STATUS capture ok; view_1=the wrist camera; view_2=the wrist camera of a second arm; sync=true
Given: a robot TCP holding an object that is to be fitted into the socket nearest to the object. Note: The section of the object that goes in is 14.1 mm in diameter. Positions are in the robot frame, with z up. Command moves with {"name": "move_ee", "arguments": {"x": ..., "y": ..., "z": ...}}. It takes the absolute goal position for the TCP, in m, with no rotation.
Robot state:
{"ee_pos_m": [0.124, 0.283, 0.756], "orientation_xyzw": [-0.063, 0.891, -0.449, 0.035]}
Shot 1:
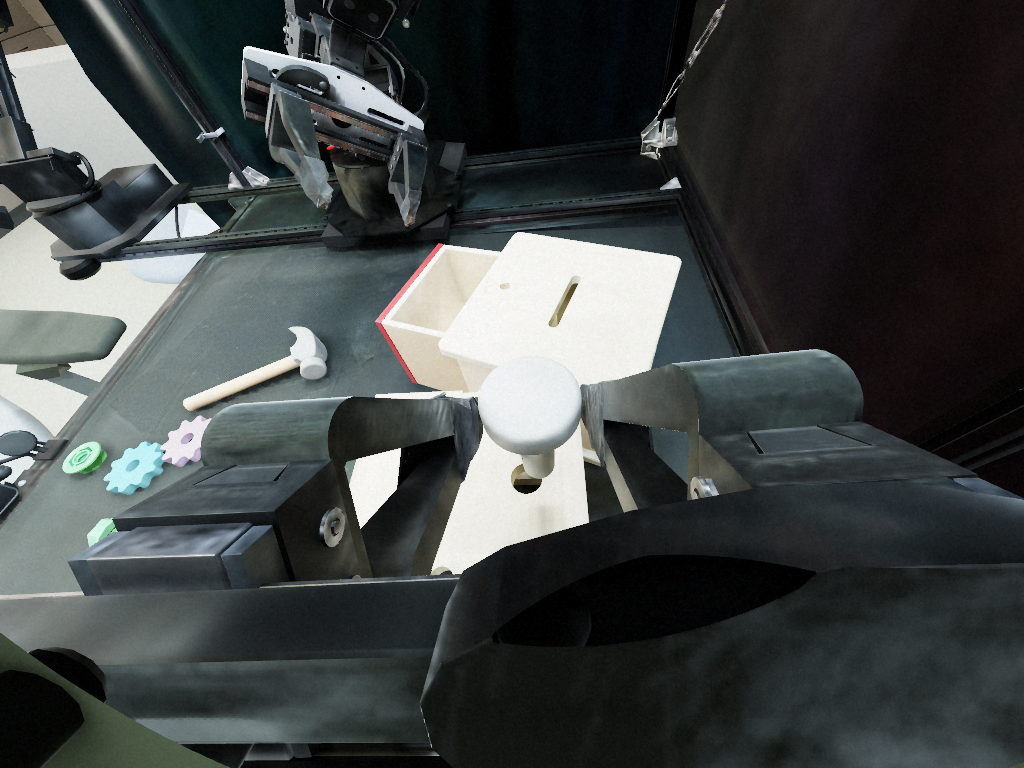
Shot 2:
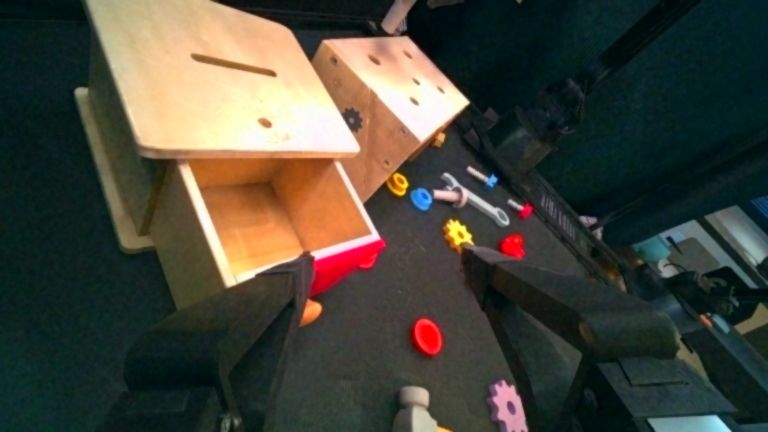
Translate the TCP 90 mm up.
{"name": "move_ee", "arguments": {"x": 0.124, "y": 0.283, "z": 0.846}}
